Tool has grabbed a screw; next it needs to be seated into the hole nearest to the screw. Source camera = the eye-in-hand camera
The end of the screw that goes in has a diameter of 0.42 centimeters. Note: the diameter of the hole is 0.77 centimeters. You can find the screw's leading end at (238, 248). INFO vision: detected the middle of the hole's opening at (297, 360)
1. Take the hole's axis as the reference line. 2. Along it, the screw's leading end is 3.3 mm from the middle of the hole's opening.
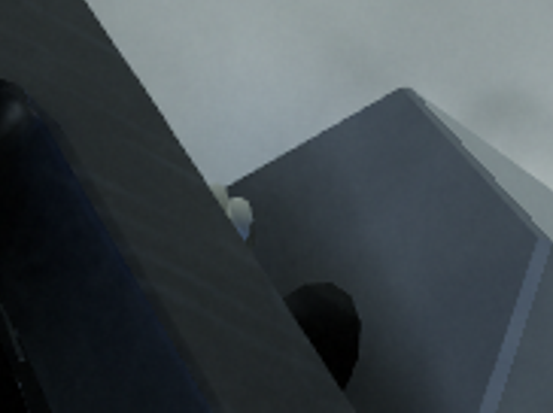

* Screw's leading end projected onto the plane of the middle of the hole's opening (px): (288, 281)
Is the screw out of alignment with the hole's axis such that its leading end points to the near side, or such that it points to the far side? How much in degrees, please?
Near side, 5.3 deg
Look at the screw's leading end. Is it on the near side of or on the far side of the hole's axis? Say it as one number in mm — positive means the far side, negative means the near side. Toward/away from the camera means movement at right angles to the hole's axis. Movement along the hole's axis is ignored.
3.5
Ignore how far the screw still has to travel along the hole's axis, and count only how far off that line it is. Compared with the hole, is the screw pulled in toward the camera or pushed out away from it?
Pushed out
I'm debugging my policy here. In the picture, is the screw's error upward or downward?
Upward
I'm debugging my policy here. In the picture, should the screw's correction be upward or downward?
Downward
